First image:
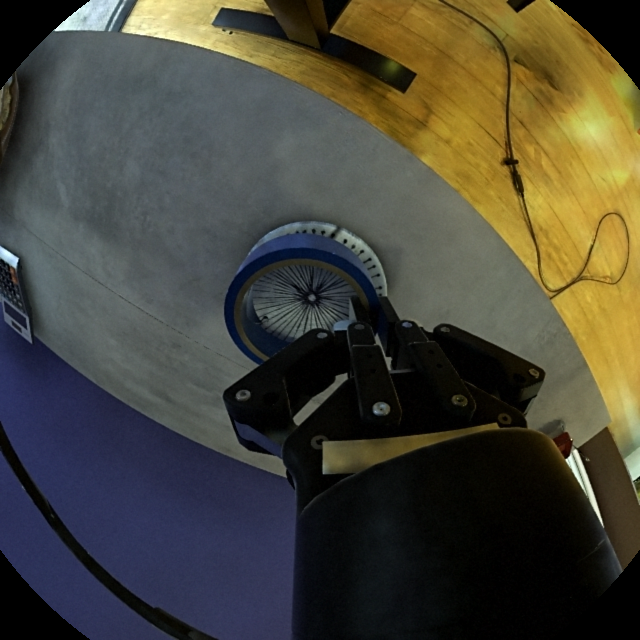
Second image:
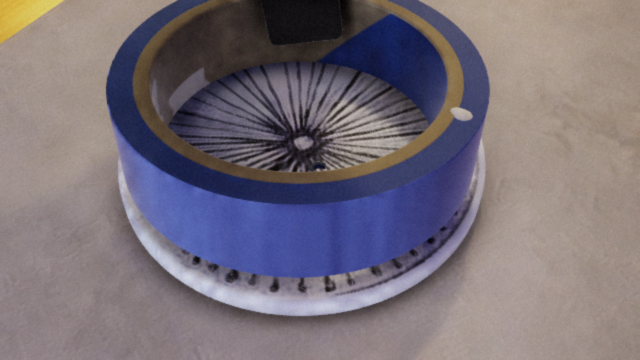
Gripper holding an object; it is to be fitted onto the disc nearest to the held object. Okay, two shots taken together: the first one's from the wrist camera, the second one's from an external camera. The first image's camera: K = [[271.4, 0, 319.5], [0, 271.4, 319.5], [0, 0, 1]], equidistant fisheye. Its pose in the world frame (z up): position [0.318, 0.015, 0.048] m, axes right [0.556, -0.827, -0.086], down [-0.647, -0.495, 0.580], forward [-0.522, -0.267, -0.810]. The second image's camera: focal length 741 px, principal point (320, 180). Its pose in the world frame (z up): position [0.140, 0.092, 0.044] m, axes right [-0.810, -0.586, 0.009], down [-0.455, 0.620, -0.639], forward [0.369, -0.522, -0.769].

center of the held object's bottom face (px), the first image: (303, 301)
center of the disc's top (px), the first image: (311, 297)
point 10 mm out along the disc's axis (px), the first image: (309, 305)
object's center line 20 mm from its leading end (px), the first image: (301, 318)
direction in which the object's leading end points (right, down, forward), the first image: [-0.02, -0.58, 0.81]
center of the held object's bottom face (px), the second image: (299, 140)
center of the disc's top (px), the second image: (302, 144)
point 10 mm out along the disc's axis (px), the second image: (302, 119)
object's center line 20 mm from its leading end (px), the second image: (299, 82)
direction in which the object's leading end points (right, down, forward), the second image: [-0.01, 0.71, 0.70]
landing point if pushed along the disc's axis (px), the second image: (299, 156)
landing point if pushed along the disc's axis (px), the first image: (304, 296)
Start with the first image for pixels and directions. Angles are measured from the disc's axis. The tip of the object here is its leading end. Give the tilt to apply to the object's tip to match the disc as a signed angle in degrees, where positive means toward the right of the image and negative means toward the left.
+6°
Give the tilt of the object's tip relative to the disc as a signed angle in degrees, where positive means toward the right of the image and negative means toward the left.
-6°
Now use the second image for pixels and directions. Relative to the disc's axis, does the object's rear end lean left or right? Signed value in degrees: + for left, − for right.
-1
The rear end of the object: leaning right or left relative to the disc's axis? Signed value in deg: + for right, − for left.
1
